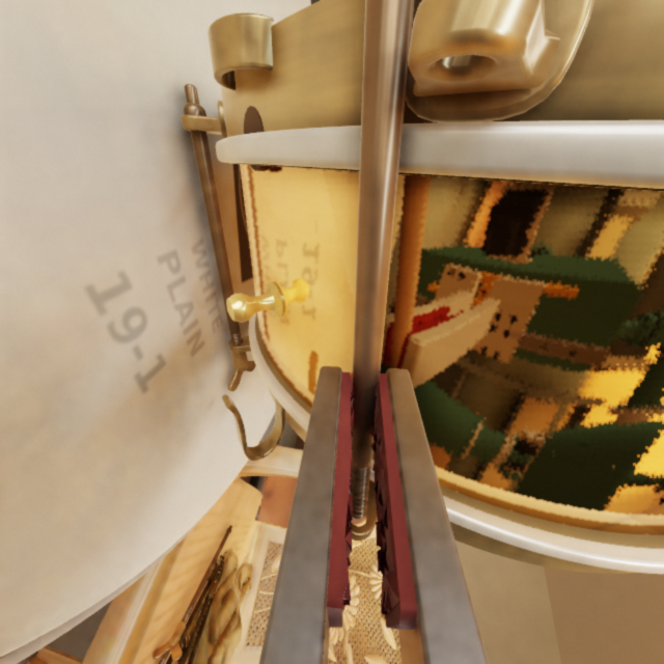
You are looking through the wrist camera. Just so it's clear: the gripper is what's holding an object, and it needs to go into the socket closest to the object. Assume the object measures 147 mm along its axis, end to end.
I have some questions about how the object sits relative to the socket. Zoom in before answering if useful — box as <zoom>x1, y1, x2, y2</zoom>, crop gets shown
<zoom>280, 440, 400, 560</zoom>
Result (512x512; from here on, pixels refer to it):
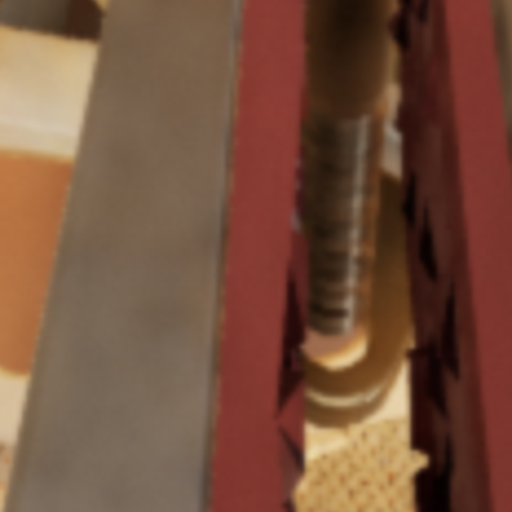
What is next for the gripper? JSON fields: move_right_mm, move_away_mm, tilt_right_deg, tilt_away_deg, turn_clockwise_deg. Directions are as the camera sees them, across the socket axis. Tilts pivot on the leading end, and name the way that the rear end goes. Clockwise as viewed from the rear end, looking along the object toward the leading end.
{"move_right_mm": 0.6, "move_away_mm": 0.3, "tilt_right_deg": 5, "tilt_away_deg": -4, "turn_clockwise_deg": 0}
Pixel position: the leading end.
(329, 298)
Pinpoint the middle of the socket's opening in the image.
(332, 317)
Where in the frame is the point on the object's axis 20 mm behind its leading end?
(339, 134)
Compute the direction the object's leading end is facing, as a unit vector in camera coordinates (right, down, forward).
[0.01, 0.90, 0.43]
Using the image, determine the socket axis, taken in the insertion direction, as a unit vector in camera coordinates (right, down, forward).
[-0.06, 0.85, 0.52]
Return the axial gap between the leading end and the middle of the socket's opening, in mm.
3.4
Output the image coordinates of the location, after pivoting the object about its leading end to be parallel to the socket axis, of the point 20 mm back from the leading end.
(360, 162)
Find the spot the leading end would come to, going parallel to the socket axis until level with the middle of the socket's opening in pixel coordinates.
(324, 318)
